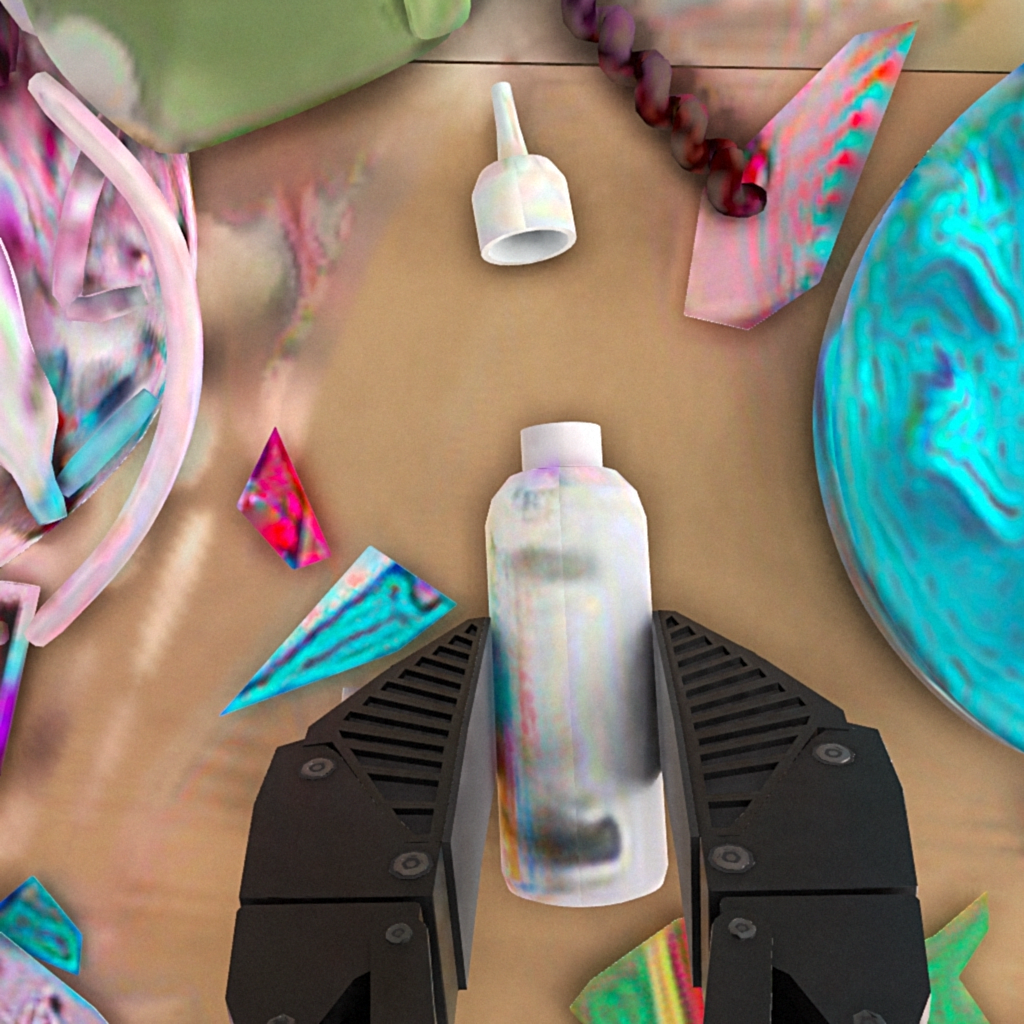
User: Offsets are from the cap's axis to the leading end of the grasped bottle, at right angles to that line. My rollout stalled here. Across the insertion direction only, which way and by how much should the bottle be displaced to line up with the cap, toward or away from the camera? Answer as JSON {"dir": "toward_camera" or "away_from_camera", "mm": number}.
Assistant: {"dir": "away_from_camera", "mm": 6}
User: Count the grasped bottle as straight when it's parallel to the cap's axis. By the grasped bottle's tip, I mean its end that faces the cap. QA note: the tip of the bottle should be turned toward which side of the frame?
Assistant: Left
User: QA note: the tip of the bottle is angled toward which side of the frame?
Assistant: Right
